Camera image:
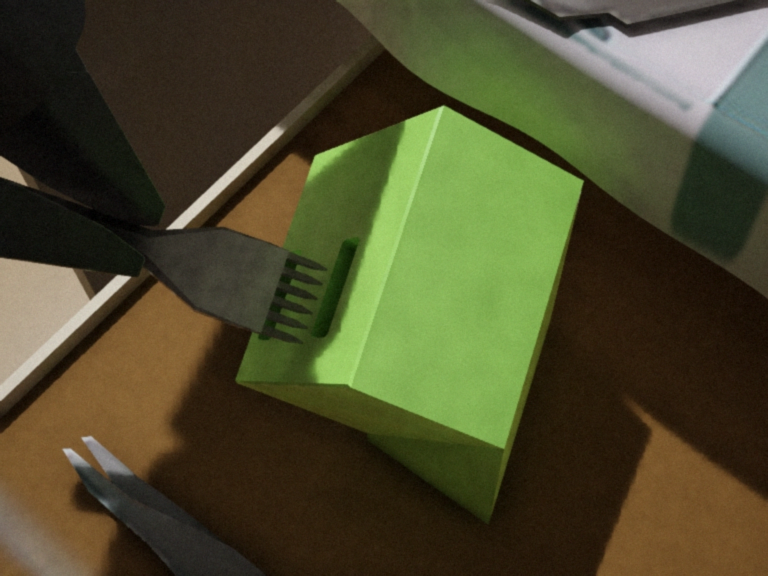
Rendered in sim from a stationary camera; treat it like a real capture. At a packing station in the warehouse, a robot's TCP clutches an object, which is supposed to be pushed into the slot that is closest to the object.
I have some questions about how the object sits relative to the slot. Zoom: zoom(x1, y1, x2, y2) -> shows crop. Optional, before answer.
zoom(30, 176, 430, 576)
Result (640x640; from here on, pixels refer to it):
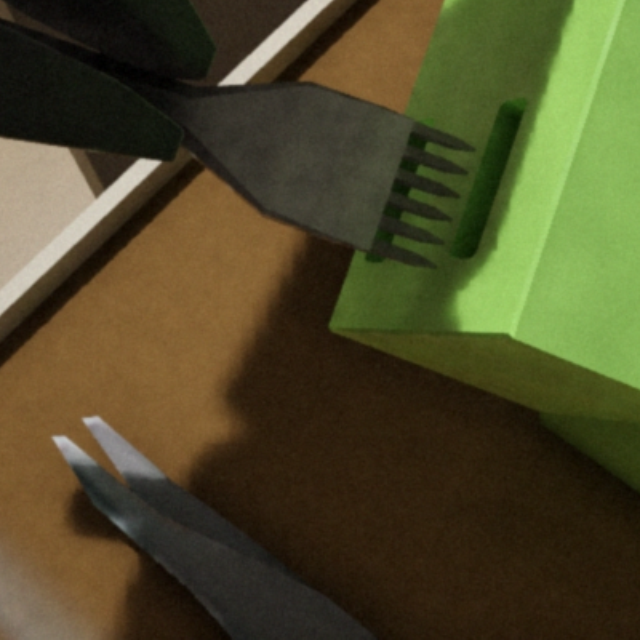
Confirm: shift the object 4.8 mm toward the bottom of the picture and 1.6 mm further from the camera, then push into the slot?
No. That move goes the wrong way. Swing the object's rear end 4° toward the top of the picture and 18° nearer to the camera, pivoting on its leading end. Roll it 3° anticlockwise, as seen from its rear end. Move the object 4.8 mm toward the top of the picture and 1.6 mm further from the camera. Then push it straight in.
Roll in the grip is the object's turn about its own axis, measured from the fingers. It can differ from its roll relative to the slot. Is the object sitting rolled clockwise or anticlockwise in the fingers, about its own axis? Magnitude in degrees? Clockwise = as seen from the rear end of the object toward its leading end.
Clockwise, 5°
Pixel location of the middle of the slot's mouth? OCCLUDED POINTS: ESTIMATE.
(488, 178)
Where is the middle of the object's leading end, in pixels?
(456, 208)
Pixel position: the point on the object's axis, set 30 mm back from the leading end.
(212, 123)
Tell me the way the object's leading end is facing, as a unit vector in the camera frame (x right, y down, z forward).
[0.94, 0.33, 0.12]
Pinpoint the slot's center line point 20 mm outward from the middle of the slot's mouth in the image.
(340, 113)
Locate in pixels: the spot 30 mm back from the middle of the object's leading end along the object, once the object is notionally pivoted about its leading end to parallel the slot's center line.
(225, 109)
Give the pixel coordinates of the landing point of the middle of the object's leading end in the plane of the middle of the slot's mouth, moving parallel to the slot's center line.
(476, 217)
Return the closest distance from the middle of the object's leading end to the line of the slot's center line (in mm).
5.1 mm
